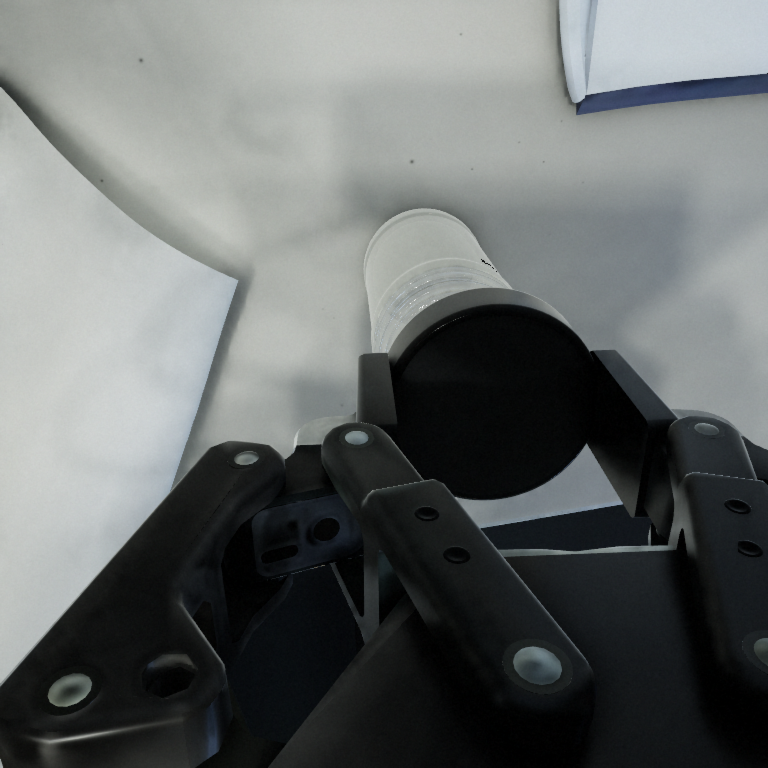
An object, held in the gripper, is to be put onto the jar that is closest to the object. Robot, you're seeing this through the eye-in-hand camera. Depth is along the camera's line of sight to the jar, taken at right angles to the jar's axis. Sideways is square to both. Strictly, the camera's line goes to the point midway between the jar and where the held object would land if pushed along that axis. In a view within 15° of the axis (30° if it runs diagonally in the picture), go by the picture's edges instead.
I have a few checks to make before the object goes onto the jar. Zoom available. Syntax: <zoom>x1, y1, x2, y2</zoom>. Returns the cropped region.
<zoom>280, 120, 710, 550</zoom>
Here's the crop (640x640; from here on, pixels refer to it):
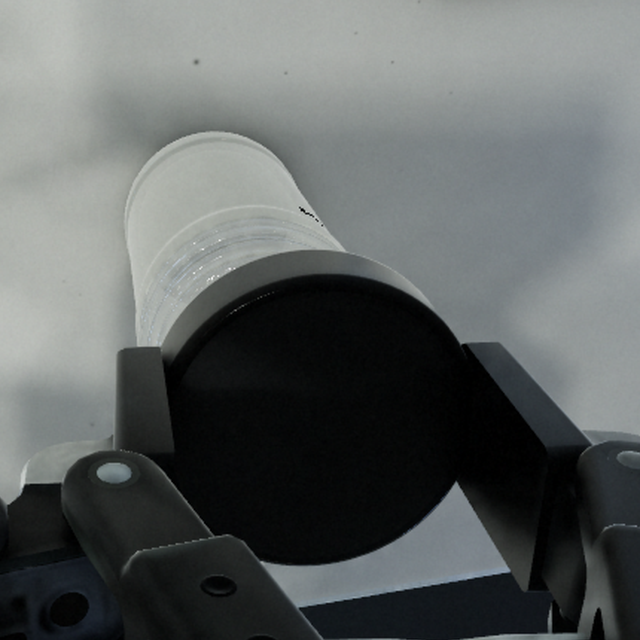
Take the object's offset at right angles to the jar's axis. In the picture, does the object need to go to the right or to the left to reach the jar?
It needs to go to the left.
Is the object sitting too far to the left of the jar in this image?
No
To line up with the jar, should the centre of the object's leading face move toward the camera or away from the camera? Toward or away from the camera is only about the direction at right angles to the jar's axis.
away
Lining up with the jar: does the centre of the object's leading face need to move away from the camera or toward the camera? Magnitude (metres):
away, 0.0058 m
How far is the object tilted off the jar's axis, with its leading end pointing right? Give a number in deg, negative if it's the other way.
0
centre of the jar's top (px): [267, 364]
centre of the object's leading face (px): [302, 396]
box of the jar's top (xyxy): [154, 255, 379, 463]
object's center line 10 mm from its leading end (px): [313, 423]
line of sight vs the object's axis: 27°
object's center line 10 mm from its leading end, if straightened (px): [314, 423]
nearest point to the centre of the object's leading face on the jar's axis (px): [293, 432]
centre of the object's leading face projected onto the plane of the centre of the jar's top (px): [274, 330]
